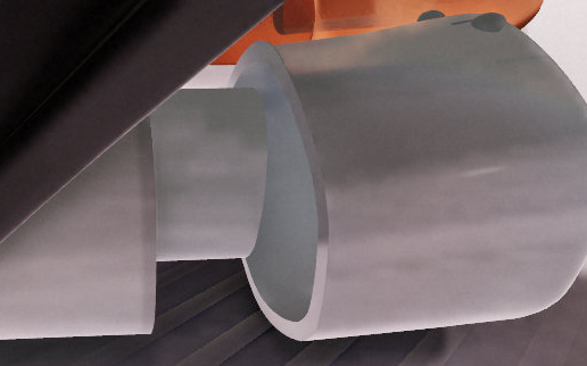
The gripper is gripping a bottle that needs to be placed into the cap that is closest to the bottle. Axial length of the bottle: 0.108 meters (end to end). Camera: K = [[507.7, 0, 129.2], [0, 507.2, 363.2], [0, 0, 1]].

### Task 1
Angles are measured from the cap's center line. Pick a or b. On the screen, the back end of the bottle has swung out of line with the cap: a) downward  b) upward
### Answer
b
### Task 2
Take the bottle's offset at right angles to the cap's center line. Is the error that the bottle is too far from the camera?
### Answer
No
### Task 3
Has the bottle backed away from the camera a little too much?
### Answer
No
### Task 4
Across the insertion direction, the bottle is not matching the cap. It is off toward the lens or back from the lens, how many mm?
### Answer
Toward the lens, 2 mm.
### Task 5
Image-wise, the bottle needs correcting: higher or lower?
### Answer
Lower
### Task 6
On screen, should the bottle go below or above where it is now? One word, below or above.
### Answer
below
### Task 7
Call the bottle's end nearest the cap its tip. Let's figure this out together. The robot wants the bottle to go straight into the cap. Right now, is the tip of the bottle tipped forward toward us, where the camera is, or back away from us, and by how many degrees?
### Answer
Back away from us, 4 degrees.
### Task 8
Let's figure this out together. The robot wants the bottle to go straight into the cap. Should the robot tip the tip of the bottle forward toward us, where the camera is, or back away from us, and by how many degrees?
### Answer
Forward toward us, 4 degrees.
